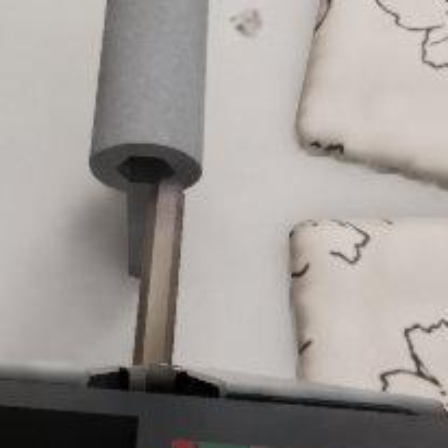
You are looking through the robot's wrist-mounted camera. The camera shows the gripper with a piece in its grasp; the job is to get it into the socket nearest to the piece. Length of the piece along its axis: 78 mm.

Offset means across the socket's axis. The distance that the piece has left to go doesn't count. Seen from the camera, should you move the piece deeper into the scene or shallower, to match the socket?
Shallower
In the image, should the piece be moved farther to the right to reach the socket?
No
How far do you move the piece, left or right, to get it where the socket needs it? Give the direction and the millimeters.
4 mm left
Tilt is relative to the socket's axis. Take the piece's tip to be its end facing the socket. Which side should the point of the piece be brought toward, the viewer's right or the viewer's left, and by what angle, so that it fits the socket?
The viewer's left, 2°
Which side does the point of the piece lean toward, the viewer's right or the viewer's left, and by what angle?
The viewer's right, 2°
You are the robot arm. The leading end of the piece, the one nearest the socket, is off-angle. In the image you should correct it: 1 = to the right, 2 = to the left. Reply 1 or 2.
2
